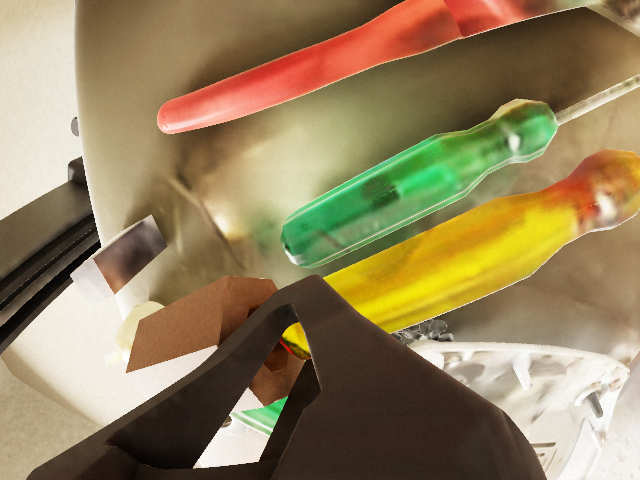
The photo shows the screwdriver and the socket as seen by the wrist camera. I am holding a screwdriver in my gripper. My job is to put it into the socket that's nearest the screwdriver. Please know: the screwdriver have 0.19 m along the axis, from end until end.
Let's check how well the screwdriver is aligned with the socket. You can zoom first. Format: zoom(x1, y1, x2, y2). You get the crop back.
zoom(170, 150, 500, 480)
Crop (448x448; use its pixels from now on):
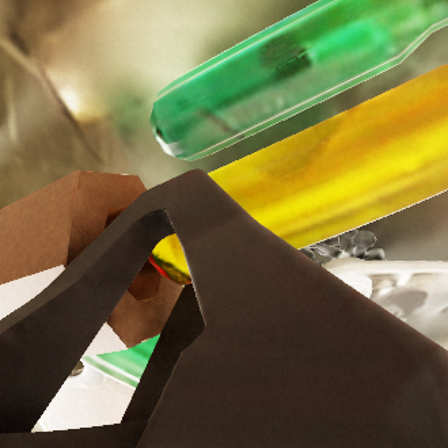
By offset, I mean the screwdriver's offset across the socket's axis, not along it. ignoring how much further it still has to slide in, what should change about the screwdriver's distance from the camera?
make it closer
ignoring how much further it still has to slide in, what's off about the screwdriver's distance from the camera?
it's too far
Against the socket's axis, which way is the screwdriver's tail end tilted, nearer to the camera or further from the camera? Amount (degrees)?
nearer, 0.7°
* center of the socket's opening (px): [134, 252]
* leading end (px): [156, 247]
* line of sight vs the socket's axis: 54.5°
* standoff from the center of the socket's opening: 2.1 mm
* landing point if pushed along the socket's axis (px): [149, 249]
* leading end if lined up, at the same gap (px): [141, 250]
